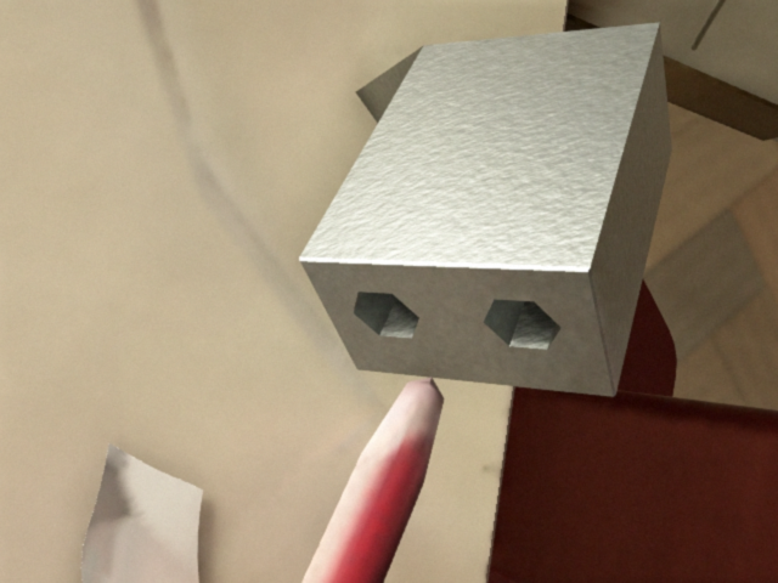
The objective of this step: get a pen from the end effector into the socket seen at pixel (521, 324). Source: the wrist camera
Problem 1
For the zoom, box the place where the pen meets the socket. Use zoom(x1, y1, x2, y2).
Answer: zoom(220, 163, 640, 583)
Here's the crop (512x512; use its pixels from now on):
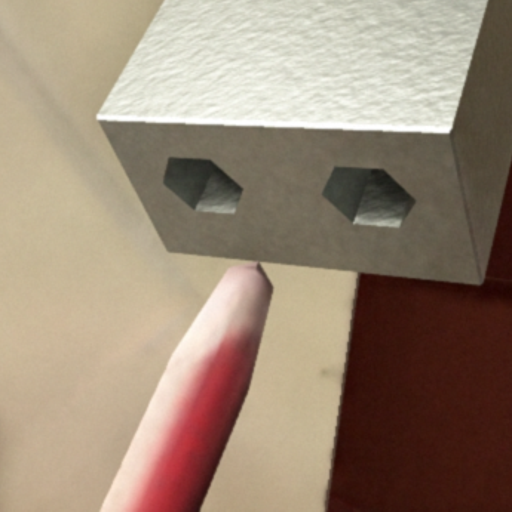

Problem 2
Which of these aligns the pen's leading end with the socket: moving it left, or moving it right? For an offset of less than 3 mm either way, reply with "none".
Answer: Right

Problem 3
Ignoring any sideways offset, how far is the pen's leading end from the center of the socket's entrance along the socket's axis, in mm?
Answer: 11 mm

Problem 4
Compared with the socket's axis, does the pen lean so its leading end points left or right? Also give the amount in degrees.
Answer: 1 deg right

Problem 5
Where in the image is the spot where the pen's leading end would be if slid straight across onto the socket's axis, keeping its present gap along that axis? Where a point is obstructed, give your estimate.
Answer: (342, 272)

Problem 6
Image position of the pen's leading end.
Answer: (258, 260)

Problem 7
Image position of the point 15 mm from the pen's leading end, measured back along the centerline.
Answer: (206, 380)

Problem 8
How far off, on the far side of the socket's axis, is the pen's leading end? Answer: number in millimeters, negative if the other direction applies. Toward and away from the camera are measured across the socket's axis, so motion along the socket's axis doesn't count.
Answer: 4

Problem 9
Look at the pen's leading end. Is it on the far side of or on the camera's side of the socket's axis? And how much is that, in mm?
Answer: 4 mm to the far side

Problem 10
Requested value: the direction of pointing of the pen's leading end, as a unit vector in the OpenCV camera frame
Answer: [0.38, -0.75, 0.54]

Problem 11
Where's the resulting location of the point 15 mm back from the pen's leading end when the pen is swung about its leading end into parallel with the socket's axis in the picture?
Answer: (211, 378)

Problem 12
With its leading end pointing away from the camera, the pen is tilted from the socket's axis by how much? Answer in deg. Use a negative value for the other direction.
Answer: -3

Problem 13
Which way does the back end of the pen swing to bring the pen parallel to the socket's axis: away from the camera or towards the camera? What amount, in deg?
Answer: 3 deg towards

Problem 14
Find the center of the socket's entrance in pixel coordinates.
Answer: (367, 197)

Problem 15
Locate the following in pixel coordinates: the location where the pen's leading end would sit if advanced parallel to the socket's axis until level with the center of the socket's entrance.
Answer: (287, 189)
